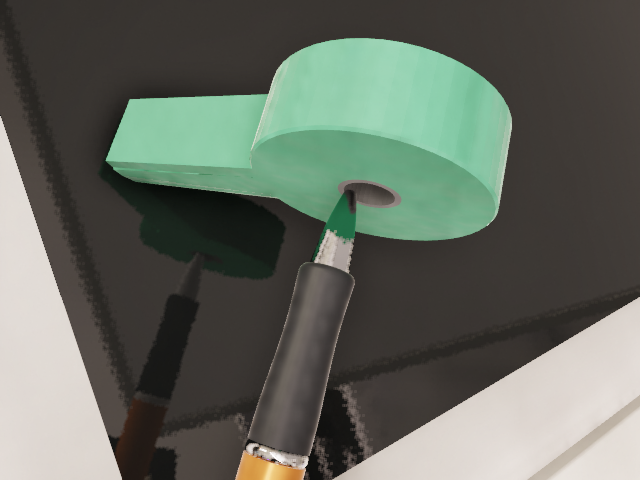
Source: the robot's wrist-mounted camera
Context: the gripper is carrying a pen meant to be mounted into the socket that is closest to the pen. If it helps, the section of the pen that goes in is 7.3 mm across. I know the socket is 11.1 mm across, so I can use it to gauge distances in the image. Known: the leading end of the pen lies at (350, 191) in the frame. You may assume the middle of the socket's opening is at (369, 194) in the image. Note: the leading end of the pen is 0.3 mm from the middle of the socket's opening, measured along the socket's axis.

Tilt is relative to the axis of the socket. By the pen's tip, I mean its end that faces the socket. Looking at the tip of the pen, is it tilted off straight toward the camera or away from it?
Toward
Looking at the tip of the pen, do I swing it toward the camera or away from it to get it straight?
Away
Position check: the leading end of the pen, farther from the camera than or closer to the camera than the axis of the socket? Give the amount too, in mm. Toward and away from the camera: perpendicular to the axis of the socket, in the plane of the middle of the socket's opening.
farther, 0.2 mm
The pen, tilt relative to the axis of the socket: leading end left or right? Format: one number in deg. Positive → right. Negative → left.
1.8
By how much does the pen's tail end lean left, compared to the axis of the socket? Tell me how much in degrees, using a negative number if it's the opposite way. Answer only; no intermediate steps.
1.8
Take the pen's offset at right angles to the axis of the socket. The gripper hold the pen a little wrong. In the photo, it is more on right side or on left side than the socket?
Left side
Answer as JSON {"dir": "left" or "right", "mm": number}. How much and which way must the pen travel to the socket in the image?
{"dir": "right", "mm": 4.0}
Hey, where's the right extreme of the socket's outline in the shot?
(394, 200)
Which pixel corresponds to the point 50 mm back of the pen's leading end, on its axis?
(283, 429)
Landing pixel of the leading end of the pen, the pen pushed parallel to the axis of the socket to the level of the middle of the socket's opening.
(351, 190)
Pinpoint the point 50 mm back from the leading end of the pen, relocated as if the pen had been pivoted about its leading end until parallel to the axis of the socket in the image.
(291, 432)
